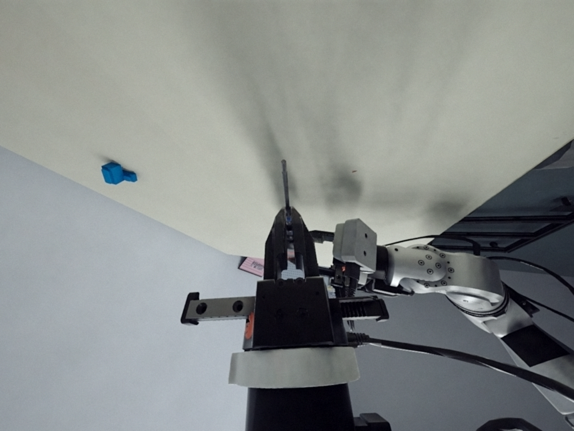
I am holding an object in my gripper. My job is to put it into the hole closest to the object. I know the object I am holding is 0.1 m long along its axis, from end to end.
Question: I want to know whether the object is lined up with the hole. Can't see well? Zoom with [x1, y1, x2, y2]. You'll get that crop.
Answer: [250, 180, 350, 280]
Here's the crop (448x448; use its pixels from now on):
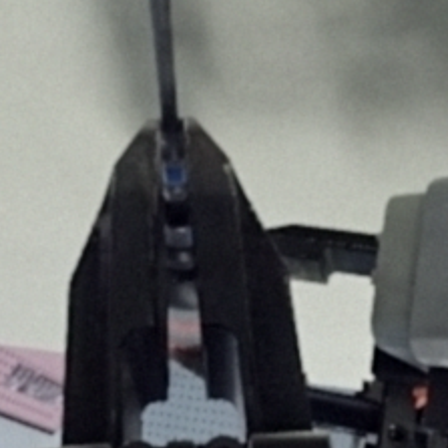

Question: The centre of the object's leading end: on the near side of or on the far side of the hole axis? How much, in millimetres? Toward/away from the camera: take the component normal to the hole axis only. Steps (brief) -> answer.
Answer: Leading end at [176, 190], hole at [178, 210]
Gap along the axis ≈ 2.7 mm
Pushed straight in, it lands at [176, 194]
Its miss has a component of 16.2 px to the far side
Scale that way ≈ 3.81 px/mm
Offset = 16.2 / 3.81 = 4.3 mm
Answer: far side, 4.3 mm

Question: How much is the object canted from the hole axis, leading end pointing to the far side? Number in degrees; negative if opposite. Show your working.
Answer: If it were straight, the object would be seen about 21° from end-on
It's seen about 21° from end-on
Its rear end leans 21 - 21 = 0°
Answer: 0

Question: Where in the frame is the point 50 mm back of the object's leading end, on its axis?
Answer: [167, 96]

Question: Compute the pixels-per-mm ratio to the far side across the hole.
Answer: 3.8

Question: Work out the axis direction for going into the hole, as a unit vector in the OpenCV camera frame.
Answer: [0.05, 0.39, 0.92]

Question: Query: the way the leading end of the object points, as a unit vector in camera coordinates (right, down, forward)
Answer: [0.04, 0.39, 0.92]

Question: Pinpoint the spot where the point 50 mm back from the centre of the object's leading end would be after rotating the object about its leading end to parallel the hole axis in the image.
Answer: [165, 97]

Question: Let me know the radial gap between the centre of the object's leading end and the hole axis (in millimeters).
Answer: 4.3 mm
